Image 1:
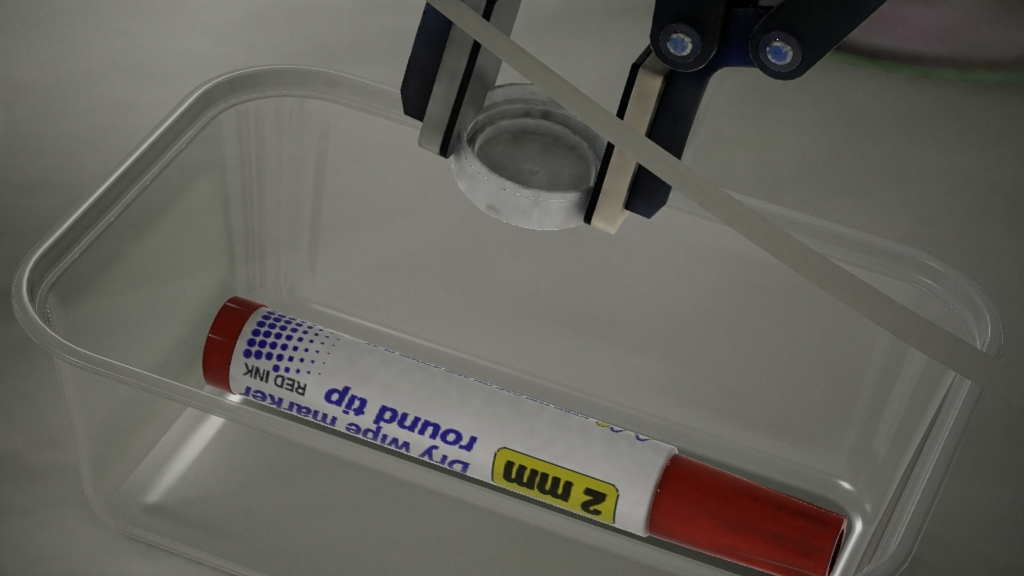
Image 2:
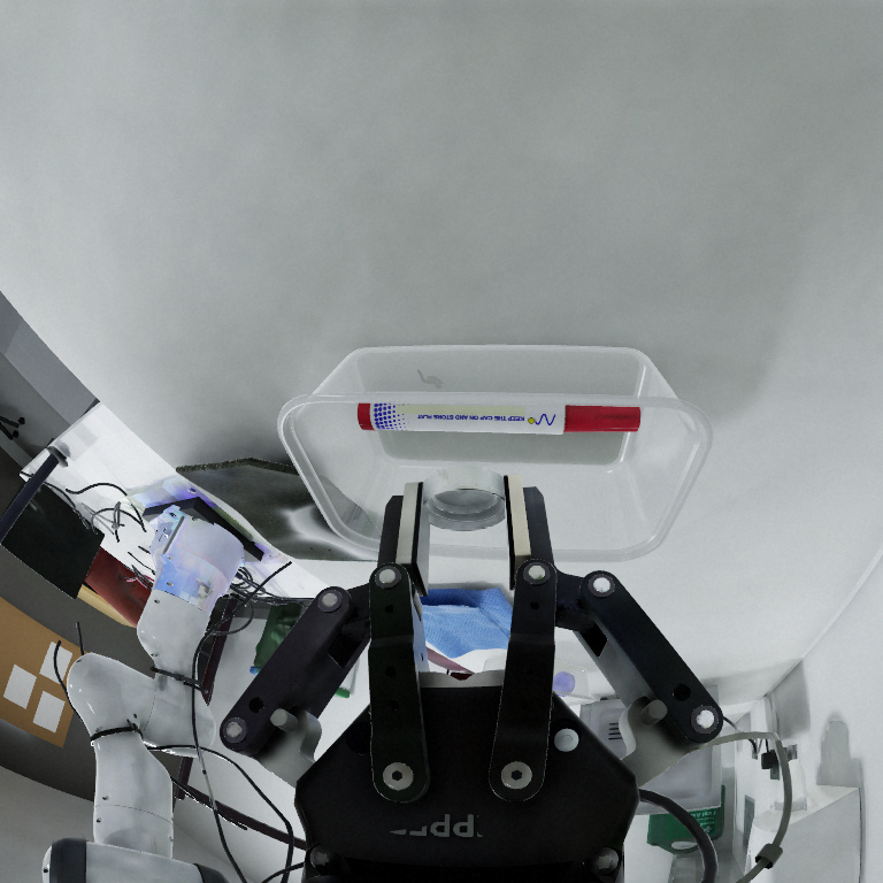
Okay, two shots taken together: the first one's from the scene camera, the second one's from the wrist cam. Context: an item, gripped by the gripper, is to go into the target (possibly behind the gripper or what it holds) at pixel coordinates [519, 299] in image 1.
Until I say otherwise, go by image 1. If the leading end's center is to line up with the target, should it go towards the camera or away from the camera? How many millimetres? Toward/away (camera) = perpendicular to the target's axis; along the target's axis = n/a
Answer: 24.6 mm towards
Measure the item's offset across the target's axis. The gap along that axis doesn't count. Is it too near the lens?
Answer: No
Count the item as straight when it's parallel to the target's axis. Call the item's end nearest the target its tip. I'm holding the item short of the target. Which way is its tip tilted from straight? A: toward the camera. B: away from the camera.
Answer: B
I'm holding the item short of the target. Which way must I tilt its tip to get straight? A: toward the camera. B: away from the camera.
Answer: A
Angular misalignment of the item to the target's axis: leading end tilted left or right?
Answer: left
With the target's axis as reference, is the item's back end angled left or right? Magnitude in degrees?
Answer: 5.2° right
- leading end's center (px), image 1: (531, 174)
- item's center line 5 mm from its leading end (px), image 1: (536, 155)
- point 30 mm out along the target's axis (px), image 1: (538, 167)
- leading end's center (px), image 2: (464, 488)
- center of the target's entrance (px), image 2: (490, 499)
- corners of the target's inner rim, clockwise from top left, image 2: (267, 404), (721, 410), (648, 560), (345, 546)
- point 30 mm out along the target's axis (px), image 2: (485, 561)
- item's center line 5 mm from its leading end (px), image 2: (464, 500)
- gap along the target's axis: 12.0 mm
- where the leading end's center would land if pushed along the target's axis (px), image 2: (467, 463)
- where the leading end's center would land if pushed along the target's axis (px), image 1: (524, 225)
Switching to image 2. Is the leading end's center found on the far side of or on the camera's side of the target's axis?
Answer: camera's side
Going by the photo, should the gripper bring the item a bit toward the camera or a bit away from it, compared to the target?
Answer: A bit away from the camera, 22.1 mm.
